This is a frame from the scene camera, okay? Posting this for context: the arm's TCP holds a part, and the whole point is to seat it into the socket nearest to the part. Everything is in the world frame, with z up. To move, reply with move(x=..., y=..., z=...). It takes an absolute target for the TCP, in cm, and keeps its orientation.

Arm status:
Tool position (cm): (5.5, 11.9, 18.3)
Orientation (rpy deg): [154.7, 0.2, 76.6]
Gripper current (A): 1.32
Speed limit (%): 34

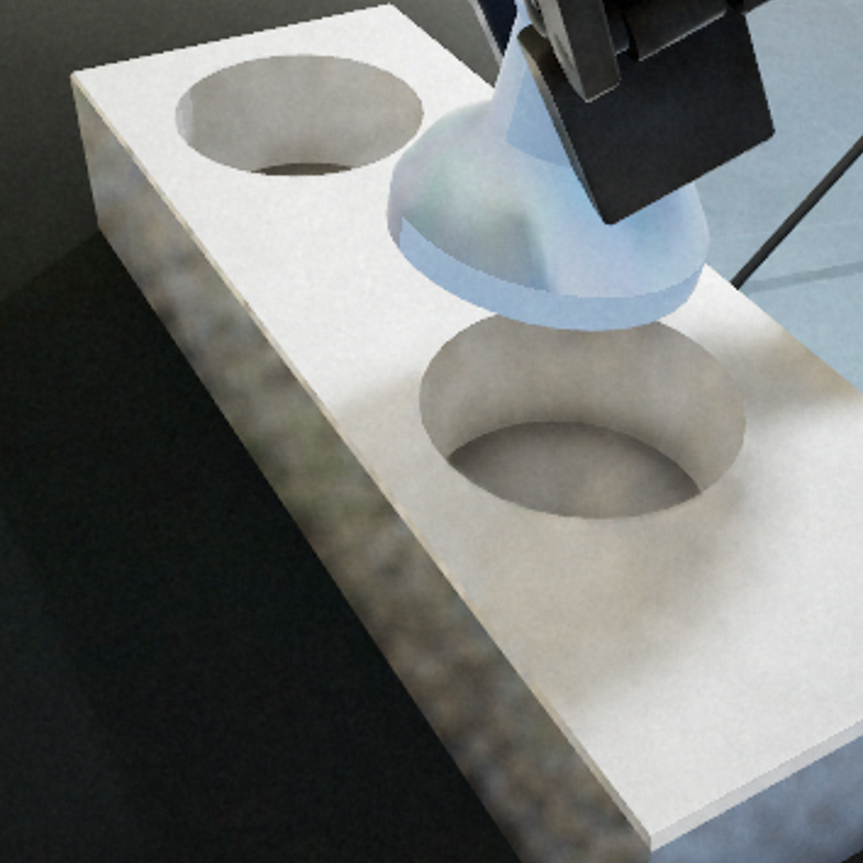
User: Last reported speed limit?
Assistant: 34%
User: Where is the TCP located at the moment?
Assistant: (5.5, 11.9, 18.3)
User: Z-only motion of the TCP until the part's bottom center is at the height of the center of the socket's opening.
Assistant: move(x=5.5, y=11.9, z=16.6)
